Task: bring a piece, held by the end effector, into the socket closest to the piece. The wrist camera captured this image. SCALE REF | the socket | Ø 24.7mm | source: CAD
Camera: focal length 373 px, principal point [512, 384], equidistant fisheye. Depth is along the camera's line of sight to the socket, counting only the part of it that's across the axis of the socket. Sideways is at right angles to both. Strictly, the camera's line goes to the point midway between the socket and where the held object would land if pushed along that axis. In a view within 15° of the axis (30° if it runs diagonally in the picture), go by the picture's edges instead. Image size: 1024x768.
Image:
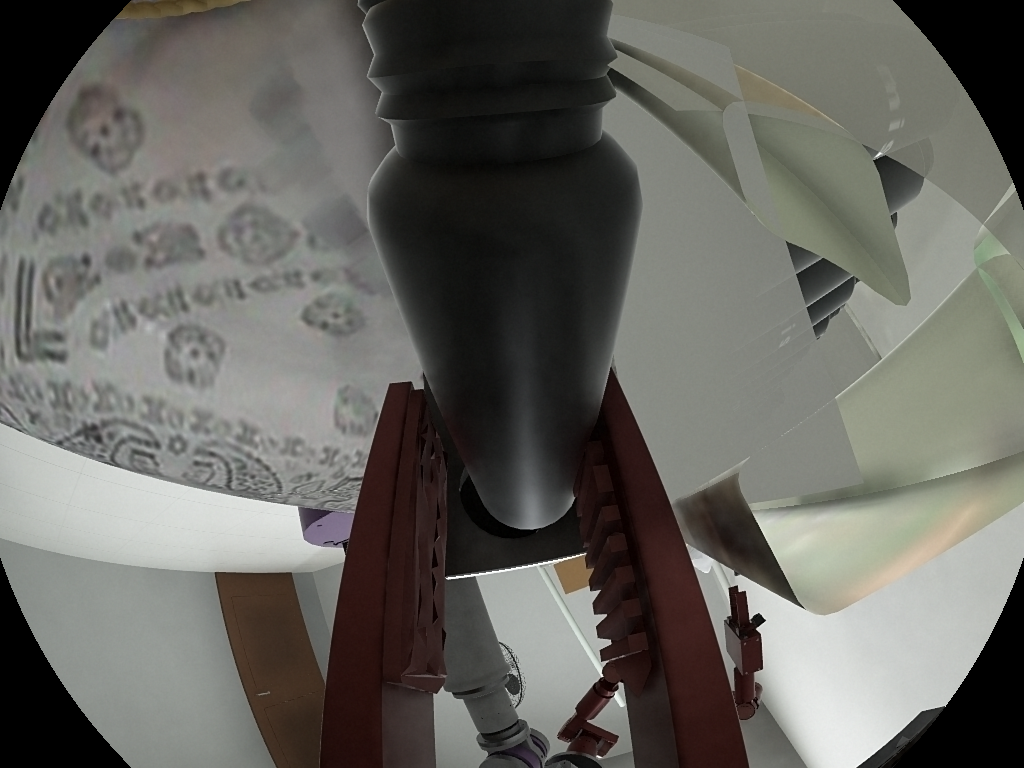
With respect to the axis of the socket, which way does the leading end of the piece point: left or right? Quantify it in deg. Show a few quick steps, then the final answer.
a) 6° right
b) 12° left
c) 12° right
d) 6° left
Leading end at [528, 483]
50 mm back along its center line: [517, 338]
If it were straight, that would be at [604, 362]
The difference has a component of 88.1 px left
At about 8.46 px/mm, that's 88.1 / 8.46 = 10.4 mm
Its rear end leans asin(10.4 / 50) = 12° that way, so its leading end points right
So: c
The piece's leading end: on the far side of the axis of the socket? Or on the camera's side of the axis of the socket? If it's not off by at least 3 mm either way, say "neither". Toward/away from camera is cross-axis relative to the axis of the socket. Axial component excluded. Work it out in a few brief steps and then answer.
Leading end at [528, 483], socket at [510, 488]
Gap along the axis ≈ 4.5 mm
Pushed straight in, it lands at [525, 488]
Its miss has a component of 7.6 px away from the camera
Scale that way ≈ 3.87 px/mm
Offset = 7.6 / 3.87 = 2.0 mm
So: neither
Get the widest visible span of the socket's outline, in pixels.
101
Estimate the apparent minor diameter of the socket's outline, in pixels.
95
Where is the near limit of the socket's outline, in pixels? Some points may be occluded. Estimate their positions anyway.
[484, 531]
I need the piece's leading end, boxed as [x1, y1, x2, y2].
[479, 439, 577, 530]
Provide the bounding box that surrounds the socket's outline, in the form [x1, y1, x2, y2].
[459, 441, 559, 538]
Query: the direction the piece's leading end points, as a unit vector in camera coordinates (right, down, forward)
[0.06, 0.57, 0.82]
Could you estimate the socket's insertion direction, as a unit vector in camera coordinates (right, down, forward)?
[-0.14, 0.51, 0.85]
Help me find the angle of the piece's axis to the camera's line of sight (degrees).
20
